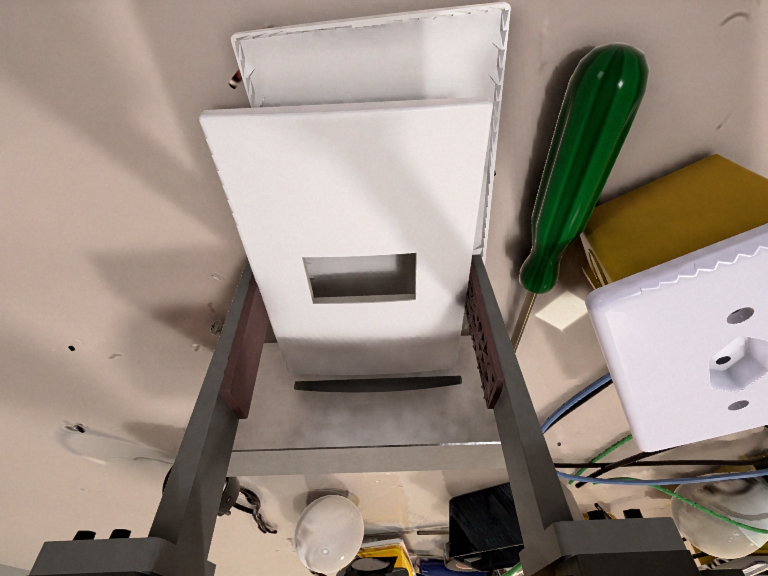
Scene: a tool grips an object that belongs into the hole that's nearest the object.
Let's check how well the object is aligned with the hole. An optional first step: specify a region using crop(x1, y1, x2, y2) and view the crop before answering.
crop(150, 90, 560, 500)
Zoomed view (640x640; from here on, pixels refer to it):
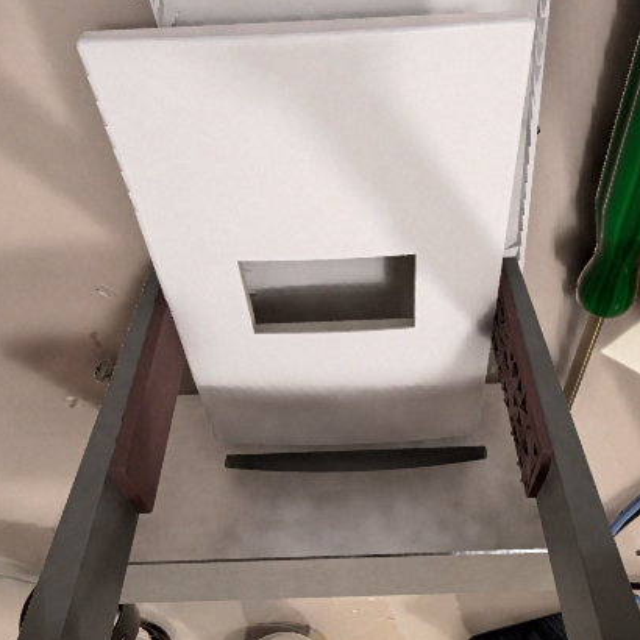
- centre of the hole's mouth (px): (355, 460)
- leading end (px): (346, 436)
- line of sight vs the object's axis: 35°
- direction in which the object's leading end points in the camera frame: [0.04, 0.73, 0.68]
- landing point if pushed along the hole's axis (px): (348, 451)

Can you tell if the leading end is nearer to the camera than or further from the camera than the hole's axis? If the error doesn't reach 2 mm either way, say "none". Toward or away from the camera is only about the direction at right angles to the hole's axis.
further

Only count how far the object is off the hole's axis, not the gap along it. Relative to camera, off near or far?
Far

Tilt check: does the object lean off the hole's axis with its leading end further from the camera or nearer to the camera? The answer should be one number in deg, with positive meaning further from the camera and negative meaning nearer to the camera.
1
